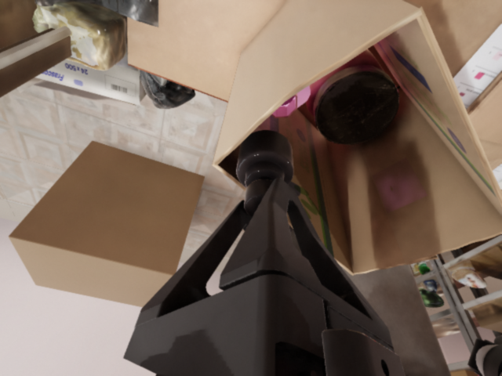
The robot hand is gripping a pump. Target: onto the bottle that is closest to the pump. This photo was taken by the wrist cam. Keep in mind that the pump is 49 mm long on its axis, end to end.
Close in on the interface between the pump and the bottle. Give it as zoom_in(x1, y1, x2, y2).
zoom_in(170, 30, 370, 230)
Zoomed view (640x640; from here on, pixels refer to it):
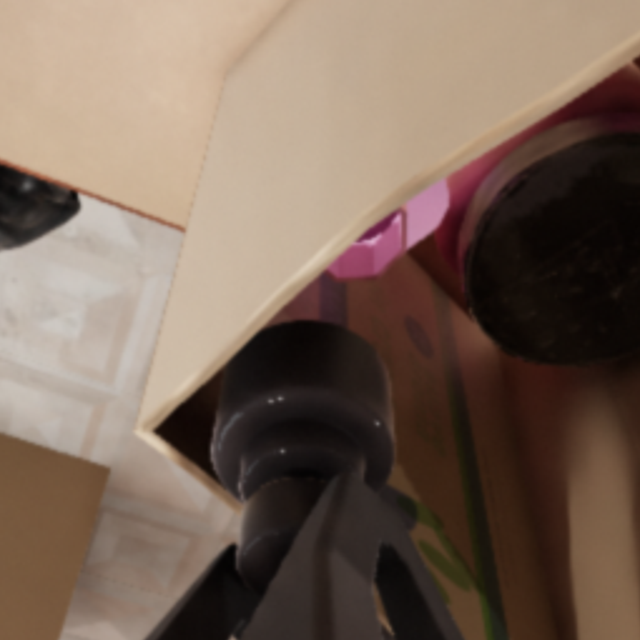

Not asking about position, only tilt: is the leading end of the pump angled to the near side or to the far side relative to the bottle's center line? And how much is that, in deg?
far side, 0.1 degrees

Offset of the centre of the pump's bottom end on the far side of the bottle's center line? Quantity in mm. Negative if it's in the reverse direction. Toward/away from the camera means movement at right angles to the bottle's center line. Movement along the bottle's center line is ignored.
-2

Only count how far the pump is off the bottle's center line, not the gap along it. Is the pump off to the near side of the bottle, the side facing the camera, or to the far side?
near

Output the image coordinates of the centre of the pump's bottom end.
[305, 392]

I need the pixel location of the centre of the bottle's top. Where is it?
[354, 235]

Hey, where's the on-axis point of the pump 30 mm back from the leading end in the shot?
[301, 491]

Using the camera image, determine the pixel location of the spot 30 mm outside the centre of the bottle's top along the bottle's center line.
[354, 294]

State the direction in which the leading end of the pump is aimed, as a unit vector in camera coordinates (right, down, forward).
[0.06, -0.71, 0.70]

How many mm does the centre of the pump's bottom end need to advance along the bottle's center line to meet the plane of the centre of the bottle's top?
73 mm

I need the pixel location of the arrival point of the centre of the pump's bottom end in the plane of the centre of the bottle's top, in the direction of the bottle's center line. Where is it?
[316, 228]
